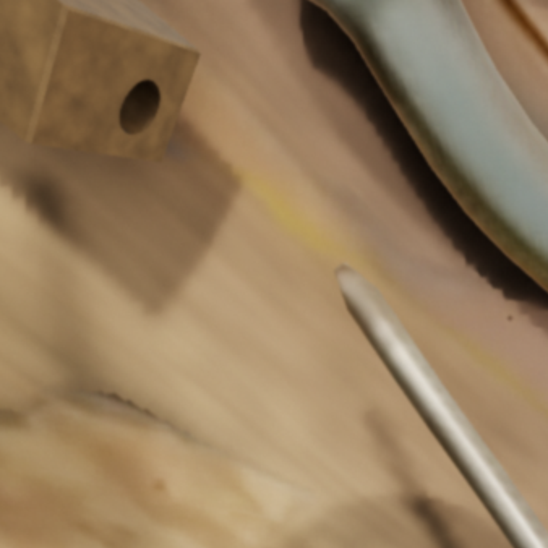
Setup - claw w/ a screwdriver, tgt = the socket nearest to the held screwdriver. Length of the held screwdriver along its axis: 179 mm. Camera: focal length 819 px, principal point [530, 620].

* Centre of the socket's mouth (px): [139, 107]
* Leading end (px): [339, 267]
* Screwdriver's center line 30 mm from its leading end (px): [474, 466]
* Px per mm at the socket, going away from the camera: 5.8
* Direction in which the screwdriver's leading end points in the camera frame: [-0.56, -0.83, 0.00]
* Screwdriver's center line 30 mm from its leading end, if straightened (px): [526, 420]
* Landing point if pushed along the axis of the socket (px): [132, 96]
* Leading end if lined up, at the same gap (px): [342, 274]

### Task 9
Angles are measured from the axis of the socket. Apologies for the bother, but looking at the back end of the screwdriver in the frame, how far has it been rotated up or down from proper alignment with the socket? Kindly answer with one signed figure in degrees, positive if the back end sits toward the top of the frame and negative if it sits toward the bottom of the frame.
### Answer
-16.1°

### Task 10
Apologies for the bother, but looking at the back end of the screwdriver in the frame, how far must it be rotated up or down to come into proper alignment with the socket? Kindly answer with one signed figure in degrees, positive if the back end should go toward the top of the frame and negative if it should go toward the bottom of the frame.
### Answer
+16.1°

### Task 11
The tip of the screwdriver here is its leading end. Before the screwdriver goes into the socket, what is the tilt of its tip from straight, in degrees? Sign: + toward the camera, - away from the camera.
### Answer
-4.4°

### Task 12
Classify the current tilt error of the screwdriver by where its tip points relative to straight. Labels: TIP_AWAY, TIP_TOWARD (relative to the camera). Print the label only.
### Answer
TIP_AWAY

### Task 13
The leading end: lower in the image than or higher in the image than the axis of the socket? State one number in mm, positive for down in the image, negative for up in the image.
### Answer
-0.5

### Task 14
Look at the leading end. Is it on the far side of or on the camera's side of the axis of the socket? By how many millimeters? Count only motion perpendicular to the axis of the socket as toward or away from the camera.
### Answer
Camera's side, 2.1 mm

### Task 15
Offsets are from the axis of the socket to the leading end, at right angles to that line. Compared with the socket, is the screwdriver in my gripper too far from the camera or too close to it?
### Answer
It's too close to the camera.
